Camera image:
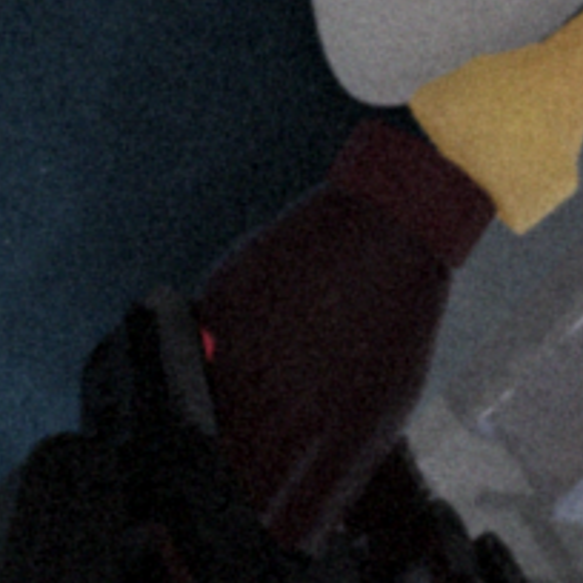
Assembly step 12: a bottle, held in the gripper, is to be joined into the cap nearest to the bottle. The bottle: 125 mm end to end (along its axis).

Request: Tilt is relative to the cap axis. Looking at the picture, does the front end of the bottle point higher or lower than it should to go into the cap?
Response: higher

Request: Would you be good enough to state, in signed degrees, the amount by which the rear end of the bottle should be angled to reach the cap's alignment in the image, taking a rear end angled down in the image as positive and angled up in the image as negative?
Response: -15°

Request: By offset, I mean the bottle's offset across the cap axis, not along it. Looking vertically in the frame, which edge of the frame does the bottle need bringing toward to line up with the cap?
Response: The bottom edge

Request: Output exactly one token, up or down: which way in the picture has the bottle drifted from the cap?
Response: up

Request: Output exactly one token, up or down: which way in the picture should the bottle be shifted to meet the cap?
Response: down

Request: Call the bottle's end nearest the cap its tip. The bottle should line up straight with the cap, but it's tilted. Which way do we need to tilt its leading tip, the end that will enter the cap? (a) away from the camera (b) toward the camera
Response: b

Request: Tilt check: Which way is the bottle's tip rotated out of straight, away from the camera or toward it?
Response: The tip is rotated 9° away from the camera.

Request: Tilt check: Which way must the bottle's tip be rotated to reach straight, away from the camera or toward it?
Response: The tip must be rotated 9° toward the camera.
